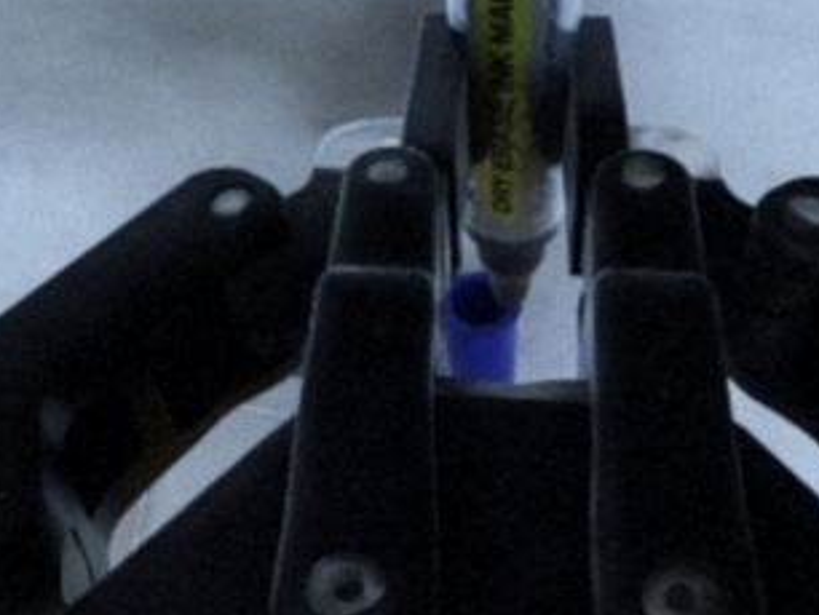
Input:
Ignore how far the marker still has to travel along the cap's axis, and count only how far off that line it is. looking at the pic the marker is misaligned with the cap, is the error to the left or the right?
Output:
to the right

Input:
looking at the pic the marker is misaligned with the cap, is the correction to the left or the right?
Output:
to the left

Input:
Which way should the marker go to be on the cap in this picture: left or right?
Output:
left

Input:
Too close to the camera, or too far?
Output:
Too close.

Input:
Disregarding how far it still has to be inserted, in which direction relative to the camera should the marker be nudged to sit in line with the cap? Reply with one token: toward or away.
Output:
away

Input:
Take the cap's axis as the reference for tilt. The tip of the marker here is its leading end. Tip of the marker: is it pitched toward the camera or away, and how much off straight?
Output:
Away, 4°

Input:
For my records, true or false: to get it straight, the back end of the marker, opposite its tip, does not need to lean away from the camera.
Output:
False

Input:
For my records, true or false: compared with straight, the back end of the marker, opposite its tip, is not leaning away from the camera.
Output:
True
